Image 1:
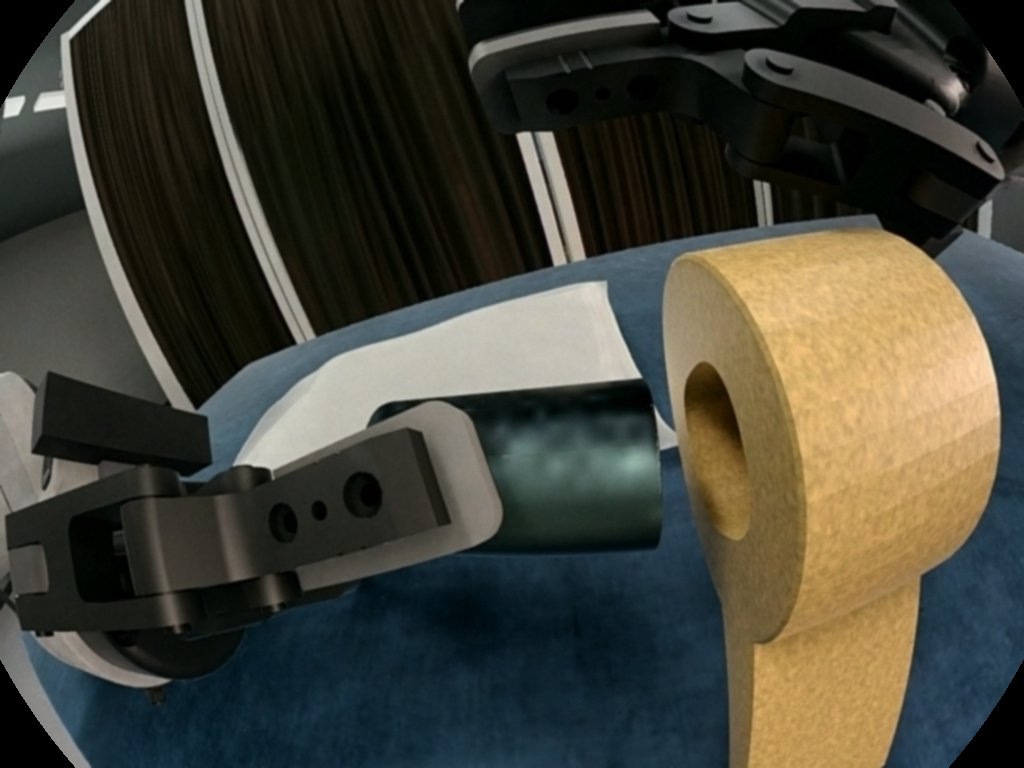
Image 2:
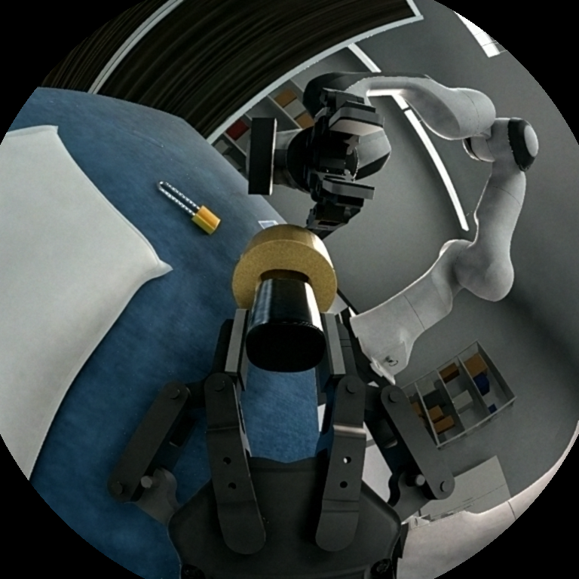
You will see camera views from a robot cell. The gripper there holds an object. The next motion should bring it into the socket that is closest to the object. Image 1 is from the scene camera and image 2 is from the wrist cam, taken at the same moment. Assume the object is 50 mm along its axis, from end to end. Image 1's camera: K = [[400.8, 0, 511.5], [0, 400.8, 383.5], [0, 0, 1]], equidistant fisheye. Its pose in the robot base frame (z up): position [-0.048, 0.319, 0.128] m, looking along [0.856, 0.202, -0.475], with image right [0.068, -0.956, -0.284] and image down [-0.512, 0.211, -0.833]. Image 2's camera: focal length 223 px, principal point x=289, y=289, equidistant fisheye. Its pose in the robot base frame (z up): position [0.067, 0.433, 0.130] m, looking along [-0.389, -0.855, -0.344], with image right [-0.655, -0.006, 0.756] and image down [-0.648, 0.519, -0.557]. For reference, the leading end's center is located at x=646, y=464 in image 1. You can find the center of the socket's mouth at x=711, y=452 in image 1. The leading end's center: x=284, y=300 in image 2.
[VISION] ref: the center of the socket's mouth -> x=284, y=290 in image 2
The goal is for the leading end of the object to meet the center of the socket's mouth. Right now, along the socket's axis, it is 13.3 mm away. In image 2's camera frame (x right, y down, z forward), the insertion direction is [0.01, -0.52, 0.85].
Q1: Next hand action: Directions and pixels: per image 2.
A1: Tilt the object's rear end 2° left and 7° farther from the camera, pivoting on its leading end. Then slide it straight in.
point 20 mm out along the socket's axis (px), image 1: x=613, y=474
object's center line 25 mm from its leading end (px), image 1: x=518, y=473
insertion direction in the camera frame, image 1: [0.96, -0.21, -0.20]
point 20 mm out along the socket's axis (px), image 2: x=283, y=307
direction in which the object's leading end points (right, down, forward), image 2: [-0.04, -0.42, 0.91]
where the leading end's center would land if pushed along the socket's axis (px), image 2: x=284, y=290
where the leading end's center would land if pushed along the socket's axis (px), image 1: x=711, y=449
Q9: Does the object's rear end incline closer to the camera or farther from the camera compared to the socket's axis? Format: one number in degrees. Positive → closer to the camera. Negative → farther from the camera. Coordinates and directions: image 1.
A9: 2
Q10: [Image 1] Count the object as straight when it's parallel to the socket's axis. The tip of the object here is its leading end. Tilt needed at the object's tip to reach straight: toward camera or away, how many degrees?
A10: Toward, 2°
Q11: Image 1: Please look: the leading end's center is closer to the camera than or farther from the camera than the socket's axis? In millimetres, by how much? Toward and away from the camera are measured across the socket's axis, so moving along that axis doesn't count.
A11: closer, 0.4 mm
